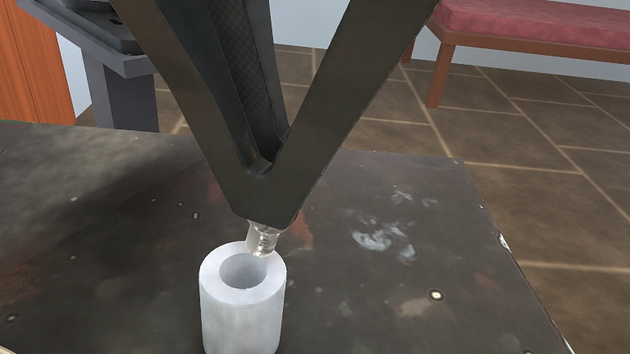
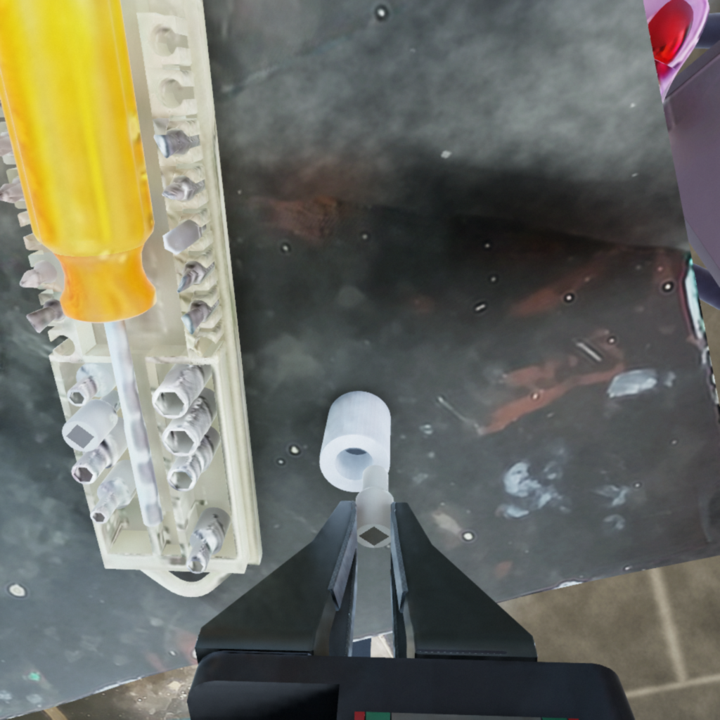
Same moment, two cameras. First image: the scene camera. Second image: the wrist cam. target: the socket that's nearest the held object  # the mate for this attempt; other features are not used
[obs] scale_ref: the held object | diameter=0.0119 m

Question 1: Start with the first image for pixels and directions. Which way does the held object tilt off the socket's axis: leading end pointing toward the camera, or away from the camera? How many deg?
Away, 4°
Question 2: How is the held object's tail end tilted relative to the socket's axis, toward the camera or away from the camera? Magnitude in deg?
Toward, 4°
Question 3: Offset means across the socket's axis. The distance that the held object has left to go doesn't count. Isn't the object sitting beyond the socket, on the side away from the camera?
Yes
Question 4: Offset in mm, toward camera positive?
-6.0 mm
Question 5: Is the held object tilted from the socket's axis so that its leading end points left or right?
Left
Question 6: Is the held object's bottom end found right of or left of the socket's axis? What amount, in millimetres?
Right, 4.2 mm
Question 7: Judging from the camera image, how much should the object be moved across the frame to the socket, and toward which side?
4.2 mm toward the left
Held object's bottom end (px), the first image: (259, 246)
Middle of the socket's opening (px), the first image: (243, 270)
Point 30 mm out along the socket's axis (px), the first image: (245, 180)
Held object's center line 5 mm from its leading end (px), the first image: (263, 234)
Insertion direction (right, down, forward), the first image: [-0.11, 0.82, 0.55]
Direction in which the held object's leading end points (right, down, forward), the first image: [-0.29, 0.76, 0.58]
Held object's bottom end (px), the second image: (375, 473)
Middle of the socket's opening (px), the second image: (354, 464)
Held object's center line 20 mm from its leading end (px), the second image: (374, 522)
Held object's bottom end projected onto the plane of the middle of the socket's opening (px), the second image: (375, 467)
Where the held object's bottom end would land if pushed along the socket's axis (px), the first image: (259, 254)
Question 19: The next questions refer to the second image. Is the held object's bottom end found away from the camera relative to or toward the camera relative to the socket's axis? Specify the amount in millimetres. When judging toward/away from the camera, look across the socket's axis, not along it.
Away, 0.6 mm
